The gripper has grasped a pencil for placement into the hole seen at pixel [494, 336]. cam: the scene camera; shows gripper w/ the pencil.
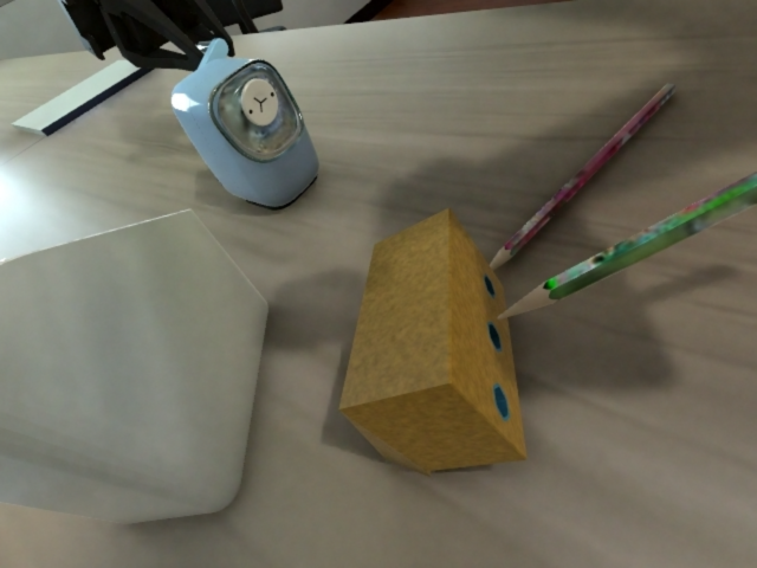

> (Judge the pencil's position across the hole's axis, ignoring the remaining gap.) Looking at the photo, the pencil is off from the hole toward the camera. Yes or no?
Yes
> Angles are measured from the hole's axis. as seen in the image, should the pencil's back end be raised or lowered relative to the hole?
it should be lowered.
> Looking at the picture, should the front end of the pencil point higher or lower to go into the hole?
higher
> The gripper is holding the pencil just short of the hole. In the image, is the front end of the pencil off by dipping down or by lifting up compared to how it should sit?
down
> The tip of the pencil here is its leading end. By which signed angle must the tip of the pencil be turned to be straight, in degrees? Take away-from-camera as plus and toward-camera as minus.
-4°
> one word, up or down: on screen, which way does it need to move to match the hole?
down
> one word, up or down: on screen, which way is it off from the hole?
up
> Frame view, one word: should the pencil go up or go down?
down
